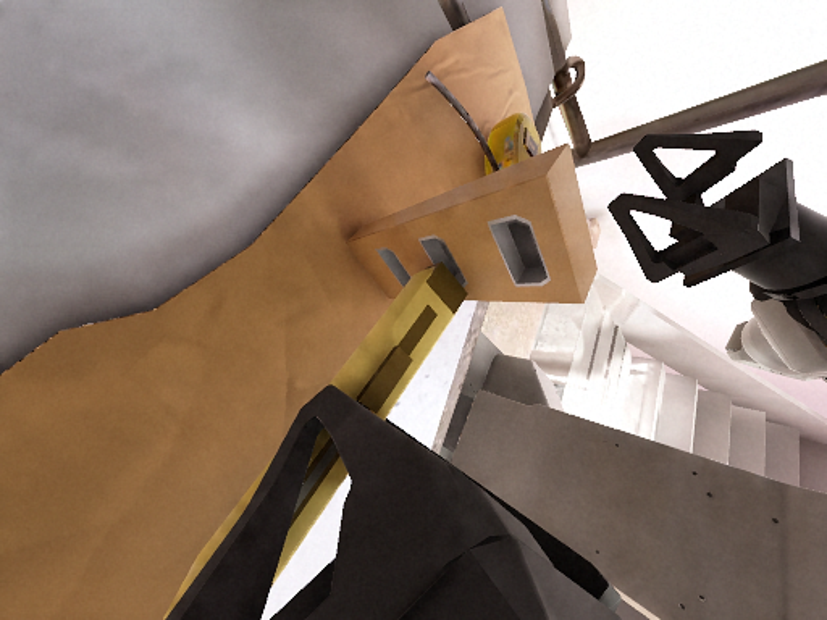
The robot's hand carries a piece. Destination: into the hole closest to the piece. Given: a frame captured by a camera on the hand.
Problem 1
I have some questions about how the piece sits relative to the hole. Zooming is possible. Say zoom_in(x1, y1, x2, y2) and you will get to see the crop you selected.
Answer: zoom_in(300, 160, 550, 410)
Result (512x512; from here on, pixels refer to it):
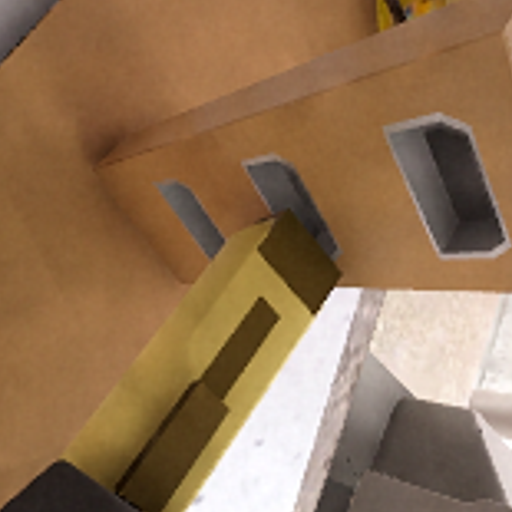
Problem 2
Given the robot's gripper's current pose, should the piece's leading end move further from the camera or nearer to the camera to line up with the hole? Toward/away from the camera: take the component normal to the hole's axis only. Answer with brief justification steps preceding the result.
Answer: Leading end at [300, 246], hole at [294, 212]
Gap along the axis ≈ 1.2 mm
Pushed straight in, it lands at [302, 243]
Its miss has a component of 19.9 px further from the camera
Scale that way ≈ 2.45 px/mm
Offset = 19.9 / 2.45 = 8.1 mm
So: nearer
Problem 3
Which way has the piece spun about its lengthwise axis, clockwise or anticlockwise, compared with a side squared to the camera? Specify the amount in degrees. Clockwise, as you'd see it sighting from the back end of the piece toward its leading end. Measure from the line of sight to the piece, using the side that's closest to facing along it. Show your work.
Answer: Across its leading end, its midline runs from [273, 214] to [326, 277]
Square to the camera, that would run from [264, 221] to [336, 272]
So it's rolled about 24° clockwise
So: clockwise, 24°
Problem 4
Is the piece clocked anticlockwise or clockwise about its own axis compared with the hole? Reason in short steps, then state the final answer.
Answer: Across its leading end, its midline runs from [273, 214] to [326, 277]
Matched to the hole, that would run from [279, 212] to [319, 278]
So it's rolled about 11° anticlockwise
So: anticlockwise
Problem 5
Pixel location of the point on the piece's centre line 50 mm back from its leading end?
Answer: [184, 406]
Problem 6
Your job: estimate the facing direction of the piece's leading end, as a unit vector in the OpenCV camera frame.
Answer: [0.54, -0.72, 0.43]
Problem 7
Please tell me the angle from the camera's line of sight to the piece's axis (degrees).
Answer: 55°
